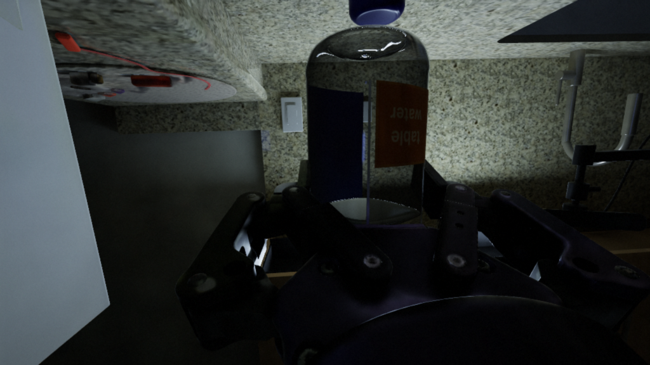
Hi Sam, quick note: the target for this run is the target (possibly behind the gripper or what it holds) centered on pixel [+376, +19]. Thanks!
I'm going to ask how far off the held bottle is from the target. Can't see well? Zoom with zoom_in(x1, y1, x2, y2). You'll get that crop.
zoom_in(210, 0, 480, 270)
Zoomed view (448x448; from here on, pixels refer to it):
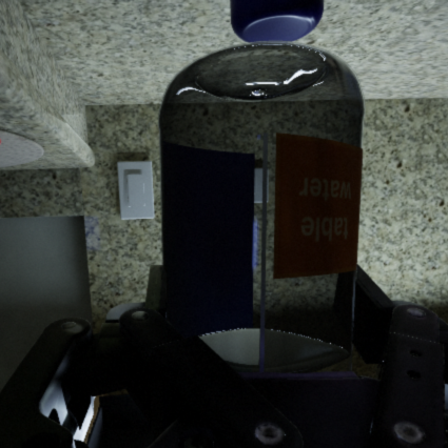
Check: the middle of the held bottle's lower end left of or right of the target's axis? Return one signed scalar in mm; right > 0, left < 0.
-5.8
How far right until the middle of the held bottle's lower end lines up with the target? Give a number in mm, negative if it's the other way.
5.8
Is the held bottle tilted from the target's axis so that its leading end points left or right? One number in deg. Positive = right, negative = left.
1
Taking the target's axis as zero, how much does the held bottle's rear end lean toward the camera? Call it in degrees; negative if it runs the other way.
1
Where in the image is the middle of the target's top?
(276, 31)
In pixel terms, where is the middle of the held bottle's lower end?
(258, 73)
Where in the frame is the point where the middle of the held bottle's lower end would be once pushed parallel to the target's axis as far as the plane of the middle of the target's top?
(258, 31)
